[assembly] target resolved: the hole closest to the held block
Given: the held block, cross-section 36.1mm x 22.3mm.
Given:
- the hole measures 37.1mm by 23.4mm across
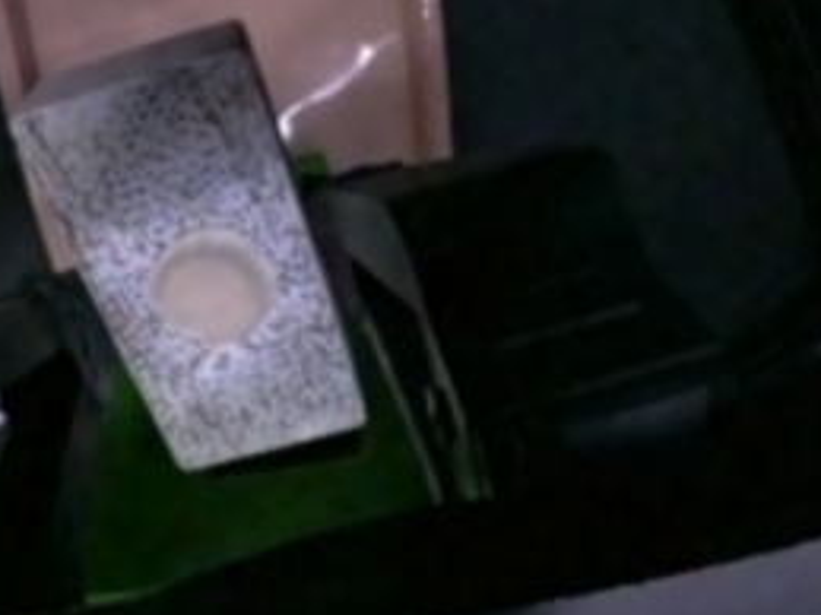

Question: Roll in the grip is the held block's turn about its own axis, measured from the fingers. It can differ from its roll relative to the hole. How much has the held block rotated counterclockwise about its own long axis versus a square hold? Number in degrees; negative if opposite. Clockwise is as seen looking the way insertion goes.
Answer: -1
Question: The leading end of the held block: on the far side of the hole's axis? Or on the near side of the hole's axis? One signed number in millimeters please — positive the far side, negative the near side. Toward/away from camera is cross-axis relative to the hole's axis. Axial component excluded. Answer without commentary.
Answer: -11
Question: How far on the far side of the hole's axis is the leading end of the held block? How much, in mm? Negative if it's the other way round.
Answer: -11
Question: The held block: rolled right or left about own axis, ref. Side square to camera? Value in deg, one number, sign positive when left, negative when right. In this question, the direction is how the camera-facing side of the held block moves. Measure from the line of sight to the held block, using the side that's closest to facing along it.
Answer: 11
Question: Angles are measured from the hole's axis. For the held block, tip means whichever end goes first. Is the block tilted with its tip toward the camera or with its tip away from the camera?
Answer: It's tilted 3° with its tip toward the camera.
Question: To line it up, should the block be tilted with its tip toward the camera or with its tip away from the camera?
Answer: Tilt it 3° with its tip away from the camera.
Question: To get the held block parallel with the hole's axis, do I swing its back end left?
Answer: No
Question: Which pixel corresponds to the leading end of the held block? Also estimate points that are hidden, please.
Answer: (271, 412)
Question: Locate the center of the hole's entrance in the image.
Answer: (276, 431)
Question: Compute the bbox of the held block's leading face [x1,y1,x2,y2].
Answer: [182, 355, 368, 473]
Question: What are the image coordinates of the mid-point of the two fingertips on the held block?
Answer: (206, 230)
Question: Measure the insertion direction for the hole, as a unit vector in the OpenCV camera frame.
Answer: [0.19, 0.78, 0.59]
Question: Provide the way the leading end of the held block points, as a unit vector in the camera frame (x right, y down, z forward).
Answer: [0.33, 0.77, 0.55]
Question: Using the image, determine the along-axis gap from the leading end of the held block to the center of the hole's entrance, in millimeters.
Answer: 15
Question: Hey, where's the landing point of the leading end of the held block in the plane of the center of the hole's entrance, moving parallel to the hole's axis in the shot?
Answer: (282, 467)
